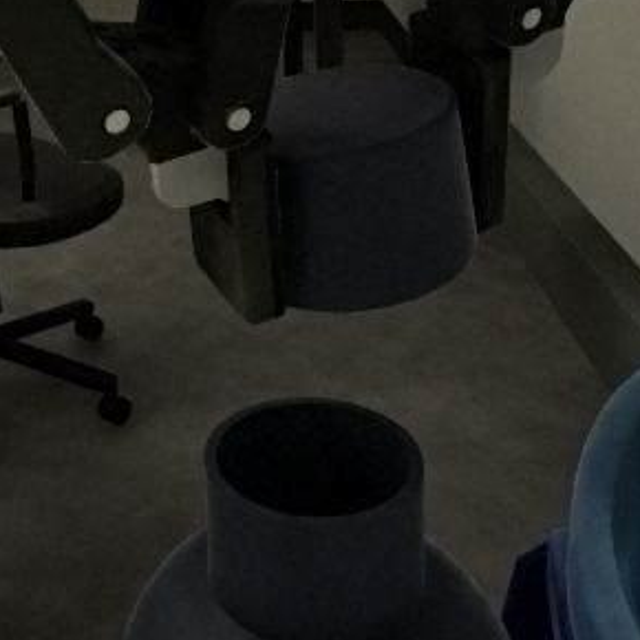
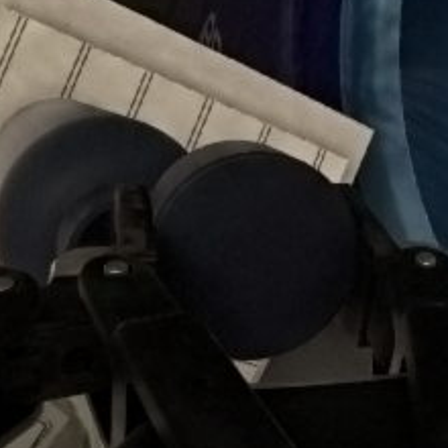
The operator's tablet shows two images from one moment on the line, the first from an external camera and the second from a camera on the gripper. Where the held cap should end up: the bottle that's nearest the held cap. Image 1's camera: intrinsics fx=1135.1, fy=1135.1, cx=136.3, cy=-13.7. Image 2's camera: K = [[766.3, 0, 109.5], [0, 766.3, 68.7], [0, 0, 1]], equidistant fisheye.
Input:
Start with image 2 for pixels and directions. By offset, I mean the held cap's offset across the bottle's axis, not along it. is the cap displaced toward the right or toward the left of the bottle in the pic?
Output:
toward the right
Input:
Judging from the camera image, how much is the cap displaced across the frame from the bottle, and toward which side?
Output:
17.6 mm toward the right
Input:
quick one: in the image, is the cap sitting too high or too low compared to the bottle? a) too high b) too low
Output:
a
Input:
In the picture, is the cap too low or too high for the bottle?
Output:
It's too high in the picture.
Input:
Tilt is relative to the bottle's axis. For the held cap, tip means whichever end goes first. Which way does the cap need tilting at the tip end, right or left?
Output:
Left
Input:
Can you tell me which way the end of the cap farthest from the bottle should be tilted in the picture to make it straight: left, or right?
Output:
Right
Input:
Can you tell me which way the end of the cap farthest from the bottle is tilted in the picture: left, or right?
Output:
Left
